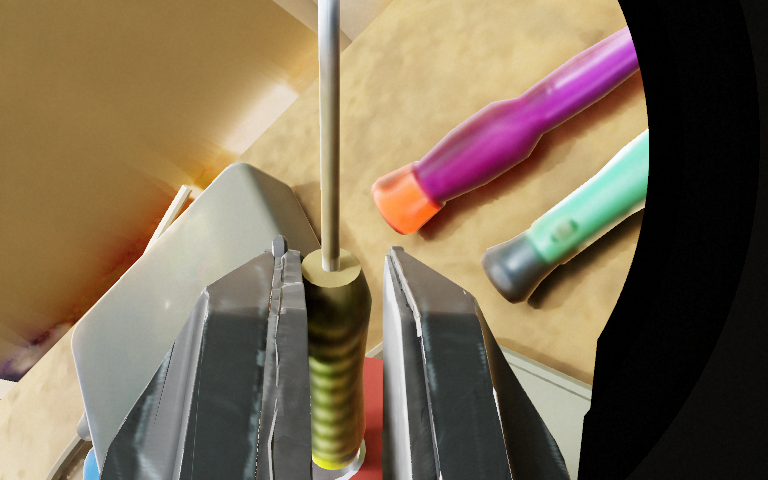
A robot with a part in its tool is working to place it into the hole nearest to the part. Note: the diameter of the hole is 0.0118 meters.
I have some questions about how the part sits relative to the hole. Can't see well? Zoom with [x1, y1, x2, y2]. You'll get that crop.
[210, 270, 420, 480]
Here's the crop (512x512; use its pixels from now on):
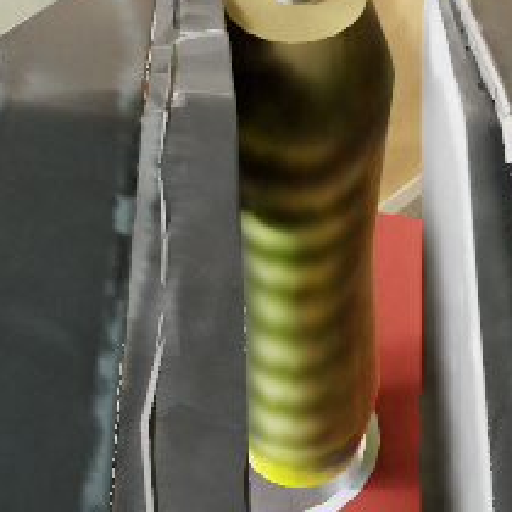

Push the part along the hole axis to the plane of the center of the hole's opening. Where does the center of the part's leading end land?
(302, 440)

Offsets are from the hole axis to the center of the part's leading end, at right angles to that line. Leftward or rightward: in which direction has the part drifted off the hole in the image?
Rightward

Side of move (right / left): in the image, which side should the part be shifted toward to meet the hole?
Left

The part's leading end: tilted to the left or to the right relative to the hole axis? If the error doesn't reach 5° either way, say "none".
none

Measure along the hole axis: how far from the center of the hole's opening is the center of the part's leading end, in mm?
0.5 mm

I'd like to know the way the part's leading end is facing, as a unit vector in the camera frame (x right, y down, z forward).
[-0.03, 0.76, 0.65]

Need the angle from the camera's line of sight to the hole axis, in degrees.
36°

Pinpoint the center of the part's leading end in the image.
(301, 436)

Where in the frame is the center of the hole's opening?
(277, 440)

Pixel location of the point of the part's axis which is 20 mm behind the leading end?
(298, 239)
